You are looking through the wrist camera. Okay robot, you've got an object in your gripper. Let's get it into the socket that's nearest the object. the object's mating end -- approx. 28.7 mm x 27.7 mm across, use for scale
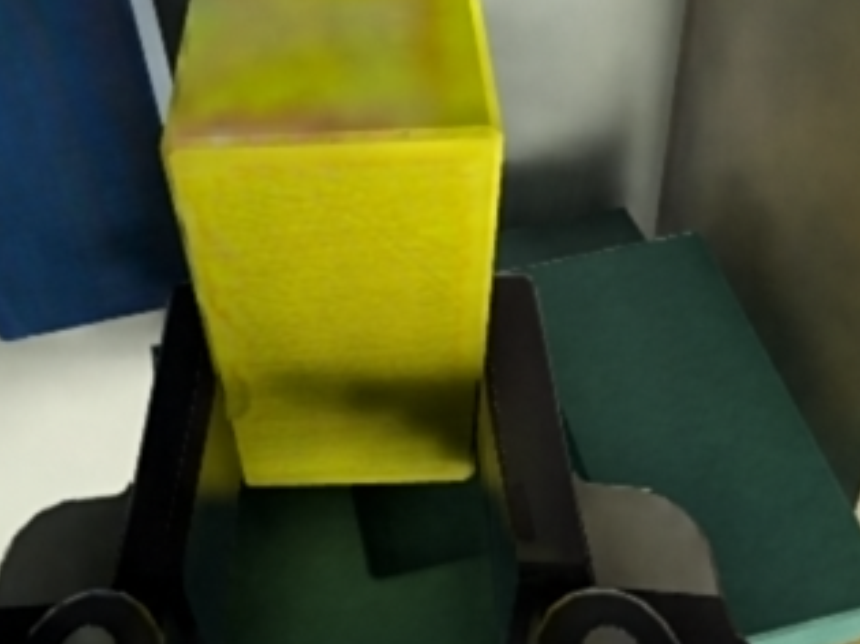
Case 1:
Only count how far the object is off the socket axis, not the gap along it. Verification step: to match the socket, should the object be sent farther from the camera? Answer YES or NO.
NO
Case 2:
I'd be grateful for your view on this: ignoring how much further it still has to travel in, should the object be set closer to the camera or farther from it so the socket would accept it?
closer
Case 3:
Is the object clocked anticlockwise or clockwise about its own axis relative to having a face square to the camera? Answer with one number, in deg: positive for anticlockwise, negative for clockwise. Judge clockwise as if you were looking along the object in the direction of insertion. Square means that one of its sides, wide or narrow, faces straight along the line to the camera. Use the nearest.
-4
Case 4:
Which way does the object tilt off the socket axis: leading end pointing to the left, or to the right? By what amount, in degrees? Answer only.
0°
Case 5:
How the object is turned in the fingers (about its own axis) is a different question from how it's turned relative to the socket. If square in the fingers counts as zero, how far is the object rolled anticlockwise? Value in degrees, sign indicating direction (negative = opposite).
1
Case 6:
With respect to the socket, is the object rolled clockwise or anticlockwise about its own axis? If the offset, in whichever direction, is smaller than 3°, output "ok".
clockwise
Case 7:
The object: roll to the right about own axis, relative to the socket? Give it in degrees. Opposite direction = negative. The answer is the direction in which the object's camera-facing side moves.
-11
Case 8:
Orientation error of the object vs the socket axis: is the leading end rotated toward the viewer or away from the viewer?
toward
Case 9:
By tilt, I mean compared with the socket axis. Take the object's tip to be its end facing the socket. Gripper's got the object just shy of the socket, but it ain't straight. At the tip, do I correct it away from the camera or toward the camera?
Away
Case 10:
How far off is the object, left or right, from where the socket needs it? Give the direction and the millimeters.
13 mm left
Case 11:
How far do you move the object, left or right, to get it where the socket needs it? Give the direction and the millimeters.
13 mm right
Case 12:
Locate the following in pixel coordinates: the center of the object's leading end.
(356, 386)
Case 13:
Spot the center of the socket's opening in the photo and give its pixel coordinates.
(456, 440)
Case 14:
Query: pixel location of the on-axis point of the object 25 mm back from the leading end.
(346, 268)
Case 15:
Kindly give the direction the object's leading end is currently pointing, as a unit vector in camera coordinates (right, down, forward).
[0.05, 0.74, 0.67]
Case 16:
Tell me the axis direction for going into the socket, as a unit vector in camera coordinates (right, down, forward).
[0.05, 0.67, 0.74]
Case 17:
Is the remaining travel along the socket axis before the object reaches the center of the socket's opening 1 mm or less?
no
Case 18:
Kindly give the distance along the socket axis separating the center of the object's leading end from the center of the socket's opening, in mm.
6
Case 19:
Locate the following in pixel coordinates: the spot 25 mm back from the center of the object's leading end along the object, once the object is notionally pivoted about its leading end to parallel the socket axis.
(346, 286)
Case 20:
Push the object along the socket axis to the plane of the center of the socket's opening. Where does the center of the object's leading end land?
(358, 406)
